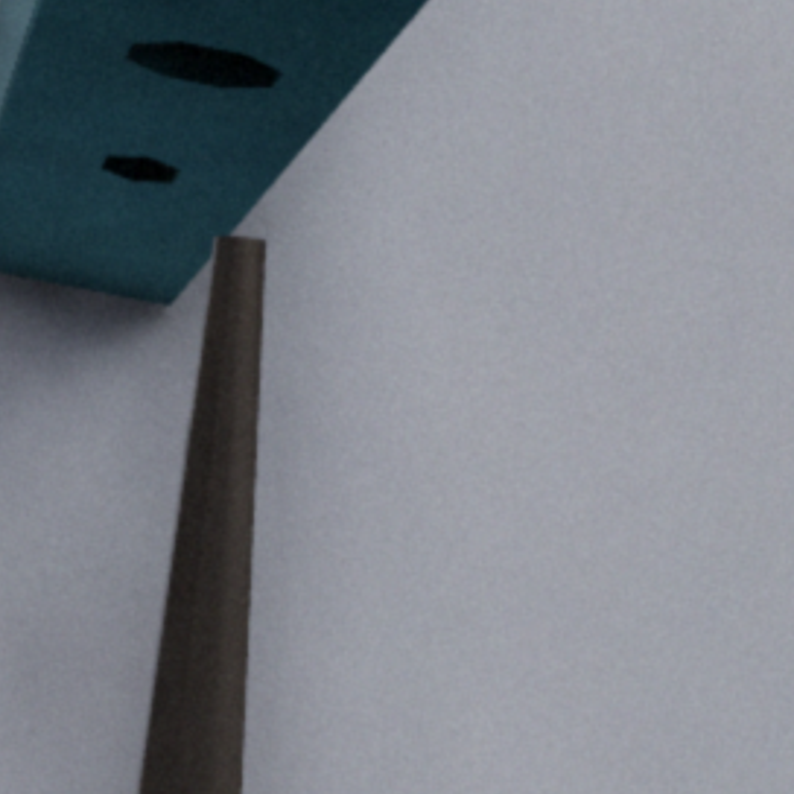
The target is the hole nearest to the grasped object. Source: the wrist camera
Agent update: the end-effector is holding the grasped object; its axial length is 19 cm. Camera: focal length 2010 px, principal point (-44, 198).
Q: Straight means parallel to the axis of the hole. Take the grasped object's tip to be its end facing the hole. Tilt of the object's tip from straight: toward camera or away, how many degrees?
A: Toward, 12°
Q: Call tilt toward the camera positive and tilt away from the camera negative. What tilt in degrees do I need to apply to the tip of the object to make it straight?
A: -12°
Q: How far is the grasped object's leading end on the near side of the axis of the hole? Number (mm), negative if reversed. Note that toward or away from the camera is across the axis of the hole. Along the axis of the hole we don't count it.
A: -4.5
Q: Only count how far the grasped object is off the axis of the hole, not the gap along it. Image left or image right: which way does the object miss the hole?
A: Image right
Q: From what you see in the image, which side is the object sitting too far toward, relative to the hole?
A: The right
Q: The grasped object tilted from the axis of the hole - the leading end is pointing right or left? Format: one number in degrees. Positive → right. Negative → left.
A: -3
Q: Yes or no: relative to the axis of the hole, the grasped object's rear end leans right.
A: yes
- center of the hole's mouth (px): (203, 65)
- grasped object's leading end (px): (240, 239)
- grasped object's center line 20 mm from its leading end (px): (199, 676)
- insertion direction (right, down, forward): [0.18, -0.94, 0.28]
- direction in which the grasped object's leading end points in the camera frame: [0.10, -0.99, 0.08]
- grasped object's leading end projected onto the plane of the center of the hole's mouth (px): (259, 108)
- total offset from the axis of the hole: 5.3 mm
